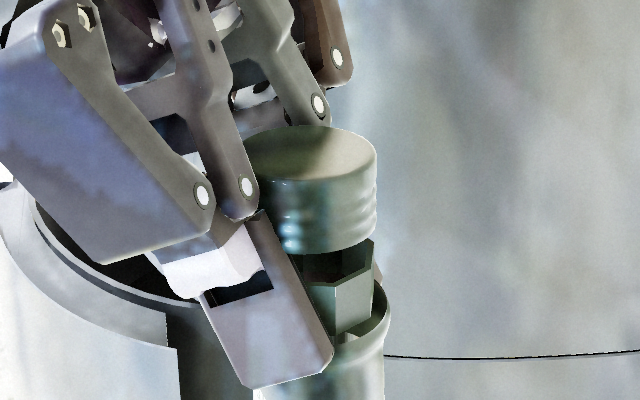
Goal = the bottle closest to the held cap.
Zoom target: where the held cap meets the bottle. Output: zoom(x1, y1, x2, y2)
zoom(190, 60, 460, 330)
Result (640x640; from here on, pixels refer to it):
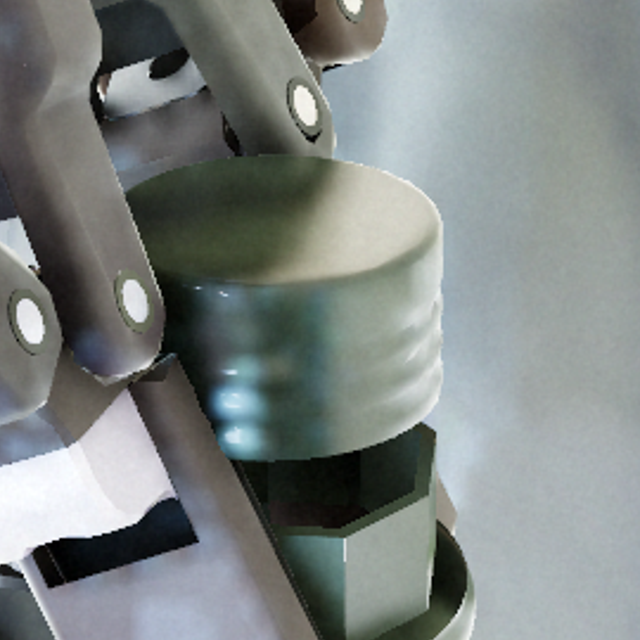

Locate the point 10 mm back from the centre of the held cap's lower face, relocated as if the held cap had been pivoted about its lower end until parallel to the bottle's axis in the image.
(272, 298)

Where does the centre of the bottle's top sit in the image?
(303, 456)

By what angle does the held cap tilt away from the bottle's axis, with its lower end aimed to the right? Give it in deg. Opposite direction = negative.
0

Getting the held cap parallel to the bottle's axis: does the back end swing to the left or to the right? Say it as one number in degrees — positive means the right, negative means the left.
0

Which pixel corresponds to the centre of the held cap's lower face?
(273, 387)

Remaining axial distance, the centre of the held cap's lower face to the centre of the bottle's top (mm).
5.1 mm

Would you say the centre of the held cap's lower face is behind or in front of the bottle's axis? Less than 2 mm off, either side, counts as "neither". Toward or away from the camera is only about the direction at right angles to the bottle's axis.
behind

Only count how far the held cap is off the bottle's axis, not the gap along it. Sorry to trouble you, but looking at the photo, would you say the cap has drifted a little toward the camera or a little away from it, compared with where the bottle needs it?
away

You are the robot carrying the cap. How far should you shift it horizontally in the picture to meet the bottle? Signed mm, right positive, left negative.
+2.7 mm

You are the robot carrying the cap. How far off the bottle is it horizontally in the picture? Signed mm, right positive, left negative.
-2.7 mm

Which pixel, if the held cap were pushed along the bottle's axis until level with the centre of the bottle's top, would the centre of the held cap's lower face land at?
(274, 431)

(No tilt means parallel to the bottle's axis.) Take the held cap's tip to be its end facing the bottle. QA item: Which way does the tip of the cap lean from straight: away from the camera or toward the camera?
The tip leans 10° toward the camera.

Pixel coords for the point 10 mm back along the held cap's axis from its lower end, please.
(271, 288)
